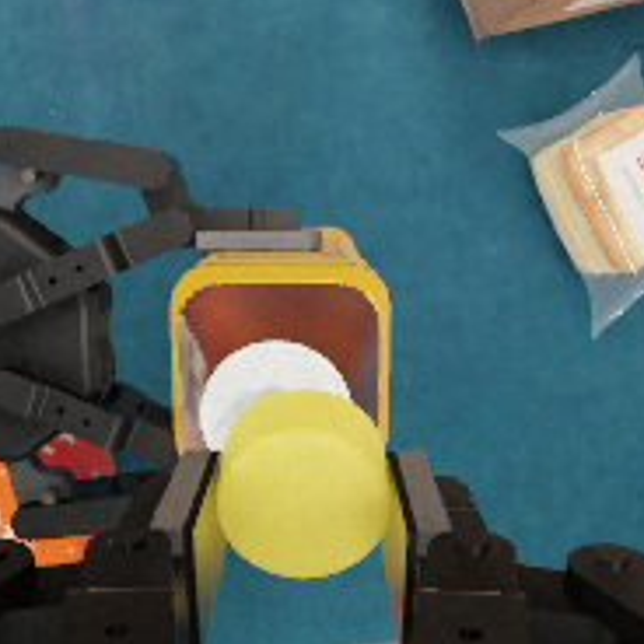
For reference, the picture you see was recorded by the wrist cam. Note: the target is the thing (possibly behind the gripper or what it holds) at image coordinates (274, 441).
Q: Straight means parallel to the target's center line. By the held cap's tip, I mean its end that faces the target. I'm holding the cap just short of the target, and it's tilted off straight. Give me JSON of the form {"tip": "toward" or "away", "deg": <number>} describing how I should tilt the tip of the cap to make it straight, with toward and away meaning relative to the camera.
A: {"tip": "away", "deg": 9.1}
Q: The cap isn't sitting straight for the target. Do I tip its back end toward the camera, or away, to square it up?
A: Toward
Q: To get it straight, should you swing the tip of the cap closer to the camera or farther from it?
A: farther
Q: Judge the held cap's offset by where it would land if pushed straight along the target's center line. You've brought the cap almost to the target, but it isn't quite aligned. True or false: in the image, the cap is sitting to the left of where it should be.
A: False
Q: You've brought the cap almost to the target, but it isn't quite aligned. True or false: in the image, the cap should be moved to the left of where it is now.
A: True
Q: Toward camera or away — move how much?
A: 2.0 mm toward the camera.
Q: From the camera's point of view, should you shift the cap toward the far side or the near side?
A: The near side
